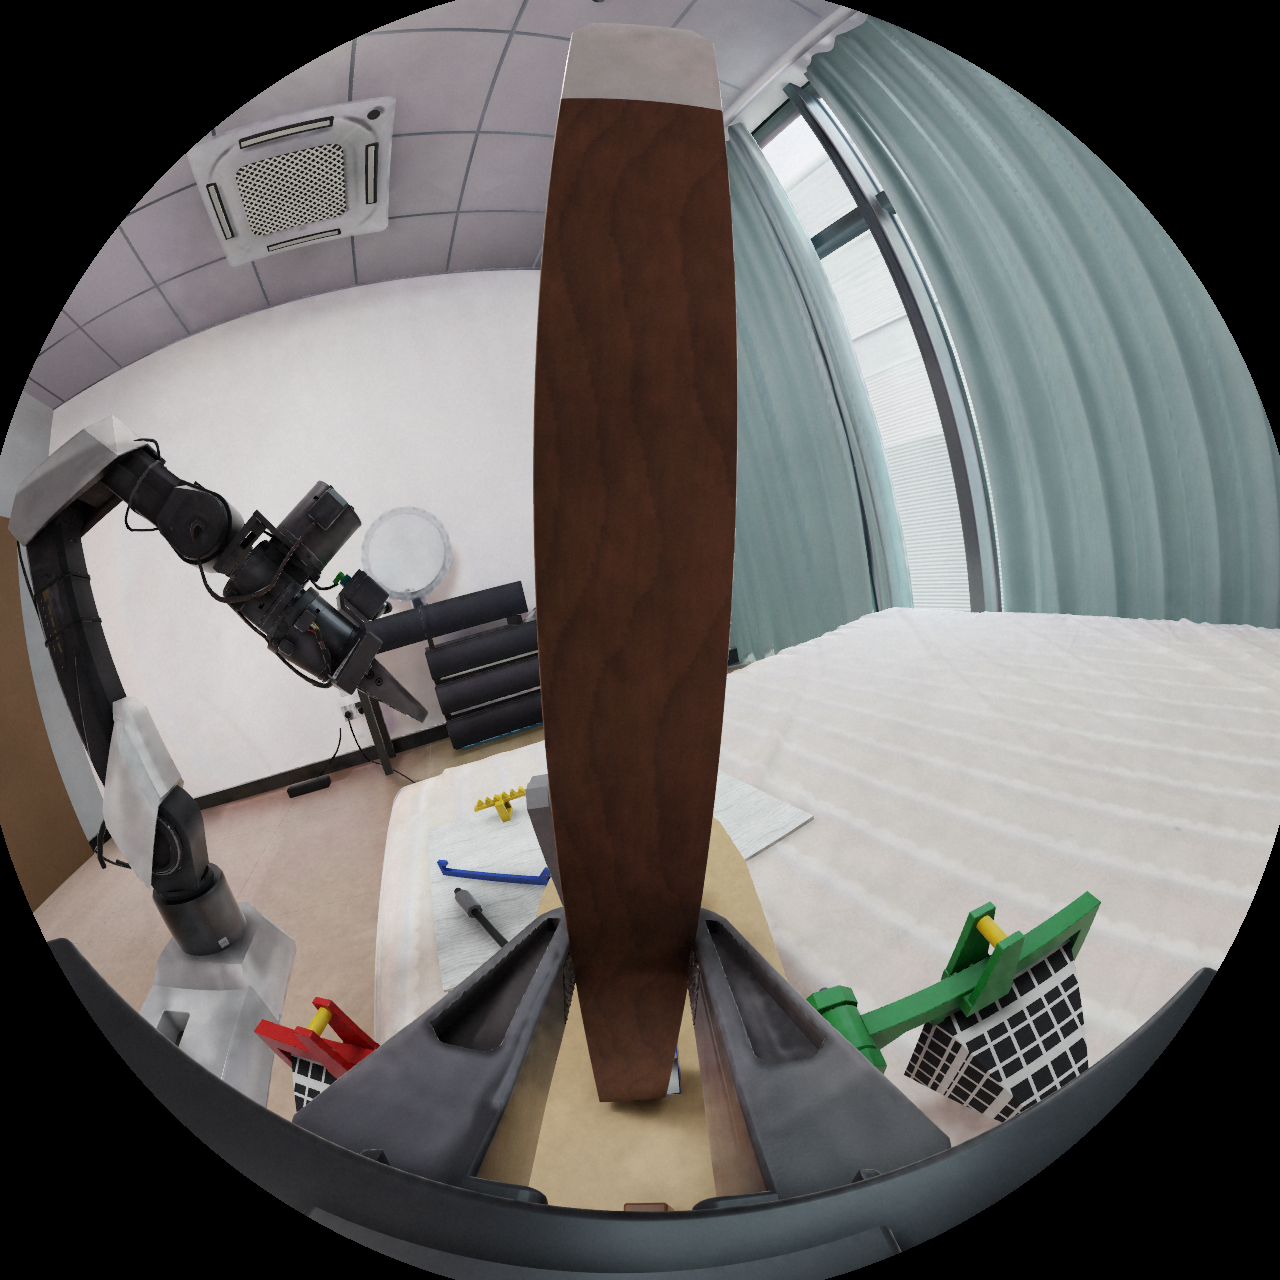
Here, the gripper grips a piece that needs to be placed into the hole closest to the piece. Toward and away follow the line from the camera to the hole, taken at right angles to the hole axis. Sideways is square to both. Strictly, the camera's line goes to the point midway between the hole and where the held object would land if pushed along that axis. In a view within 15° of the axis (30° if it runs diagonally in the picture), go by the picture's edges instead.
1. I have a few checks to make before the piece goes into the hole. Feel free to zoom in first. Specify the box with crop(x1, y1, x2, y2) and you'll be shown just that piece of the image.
crop(510, 930, 730, 1150)
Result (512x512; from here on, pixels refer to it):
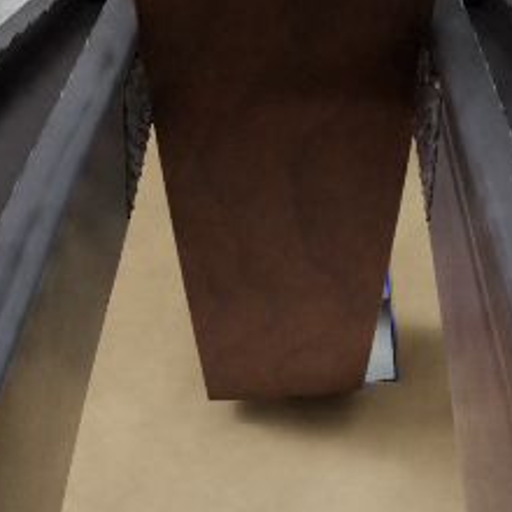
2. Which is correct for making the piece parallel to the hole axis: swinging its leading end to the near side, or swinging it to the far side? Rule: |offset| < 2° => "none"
Near side
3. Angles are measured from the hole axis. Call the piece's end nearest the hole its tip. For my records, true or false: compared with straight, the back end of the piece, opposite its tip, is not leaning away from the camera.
True
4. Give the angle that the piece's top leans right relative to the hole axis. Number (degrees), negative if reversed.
9
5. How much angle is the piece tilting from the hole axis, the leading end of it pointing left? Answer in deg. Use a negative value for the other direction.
9
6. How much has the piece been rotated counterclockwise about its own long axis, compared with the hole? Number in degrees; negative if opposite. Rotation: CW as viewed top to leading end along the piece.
5
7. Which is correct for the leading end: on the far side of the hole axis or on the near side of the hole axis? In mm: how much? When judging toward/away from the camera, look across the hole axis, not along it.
5.3 mm to the near side
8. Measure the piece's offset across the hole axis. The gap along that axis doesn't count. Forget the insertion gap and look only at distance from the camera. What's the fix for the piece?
Move it away from the camera.
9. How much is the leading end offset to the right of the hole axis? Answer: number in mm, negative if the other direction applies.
-7.2
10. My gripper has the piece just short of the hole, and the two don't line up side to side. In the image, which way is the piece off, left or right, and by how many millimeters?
Left, 7.2 mm
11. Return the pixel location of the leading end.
(278, 338)
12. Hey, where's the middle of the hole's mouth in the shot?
(314, 307)
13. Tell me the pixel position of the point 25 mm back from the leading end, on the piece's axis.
(278, 283)
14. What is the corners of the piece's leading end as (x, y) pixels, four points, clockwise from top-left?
(202, 283), (341, 273), (361, 391), (210, 403)
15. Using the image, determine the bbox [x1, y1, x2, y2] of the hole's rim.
[235, 222, 399, 393]
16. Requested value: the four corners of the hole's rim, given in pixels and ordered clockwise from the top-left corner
(241, 238), (386, 222), (399, 379), (235, 393)
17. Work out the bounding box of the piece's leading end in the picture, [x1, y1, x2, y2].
[202, 273, 361, 403]
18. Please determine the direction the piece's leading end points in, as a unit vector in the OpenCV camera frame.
[-0.01, 0.96, 0.29]
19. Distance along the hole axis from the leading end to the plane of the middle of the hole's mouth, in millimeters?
4.3 mm
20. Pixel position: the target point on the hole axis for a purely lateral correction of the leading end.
(308, 295)
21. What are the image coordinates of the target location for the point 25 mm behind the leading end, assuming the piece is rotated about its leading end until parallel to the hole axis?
(236, 266)
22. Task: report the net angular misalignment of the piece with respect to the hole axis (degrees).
15
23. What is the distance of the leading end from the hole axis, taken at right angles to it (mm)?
9.0
